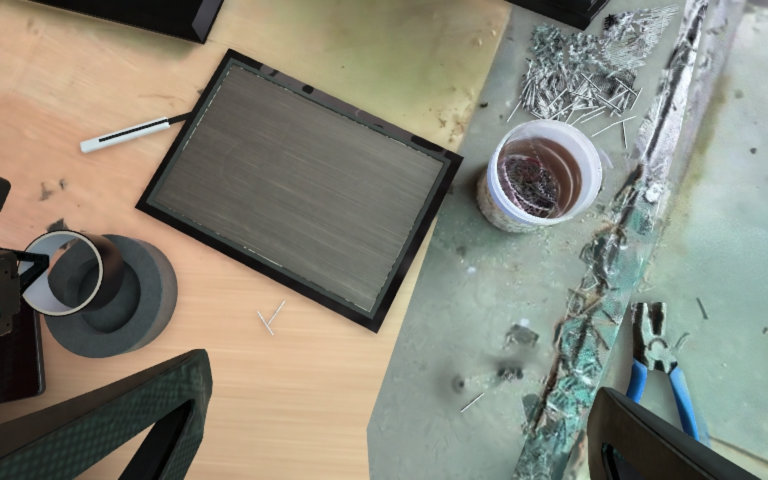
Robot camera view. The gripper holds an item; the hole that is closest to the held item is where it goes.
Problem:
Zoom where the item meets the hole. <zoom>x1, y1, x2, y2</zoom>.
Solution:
<zoom>0, 140, 240, 380</zoom>
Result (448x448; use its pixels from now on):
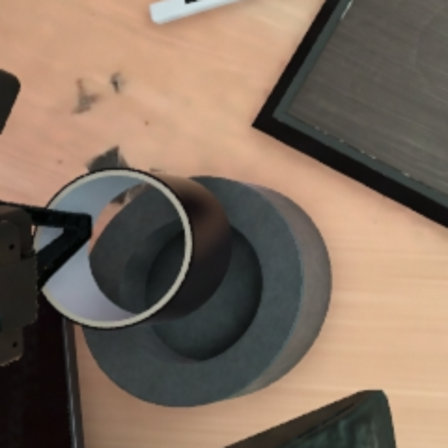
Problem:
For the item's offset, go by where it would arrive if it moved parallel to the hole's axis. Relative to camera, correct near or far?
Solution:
Near
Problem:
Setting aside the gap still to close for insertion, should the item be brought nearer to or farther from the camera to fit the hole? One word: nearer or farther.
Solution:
nearer
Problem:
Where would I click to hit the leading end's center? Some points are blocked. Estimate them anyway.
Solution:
(156, 247)
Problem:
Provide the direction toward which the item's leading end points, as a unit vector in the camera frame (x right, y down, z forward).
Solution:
[-0.01, 0.08, 1.00]
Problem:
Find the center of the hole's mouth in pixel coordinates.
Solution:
(190, 289)
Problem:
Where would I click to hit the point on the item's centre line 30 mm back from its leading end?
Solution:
(112, 248)
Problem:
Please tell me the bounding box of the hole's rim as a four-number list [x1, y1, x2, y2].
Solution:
[119, 216, 262, 364]
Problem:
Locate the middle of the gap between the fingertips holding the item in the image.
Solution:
(75, 223)
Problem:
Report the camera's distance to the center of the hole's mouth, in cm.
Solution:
52.1 cm
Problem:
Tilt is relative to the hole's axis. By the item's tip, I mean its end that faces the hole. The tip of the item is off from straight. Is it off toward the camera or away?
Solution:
away
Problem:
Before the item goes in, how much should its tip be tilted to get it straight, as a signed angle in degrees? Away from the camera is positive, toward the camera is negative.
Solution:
-2°
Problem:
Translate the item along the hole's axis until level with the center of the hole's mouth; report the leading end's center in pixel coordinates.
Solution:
(182, 249)
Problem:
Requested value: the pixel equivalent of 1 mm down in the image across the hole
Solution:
1.7
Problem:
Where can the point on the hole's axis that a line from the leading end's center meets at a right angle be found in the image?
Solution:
(165, 289)
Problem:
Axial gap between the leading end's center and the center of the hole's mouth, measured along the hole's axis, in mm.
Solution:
18.8 mm
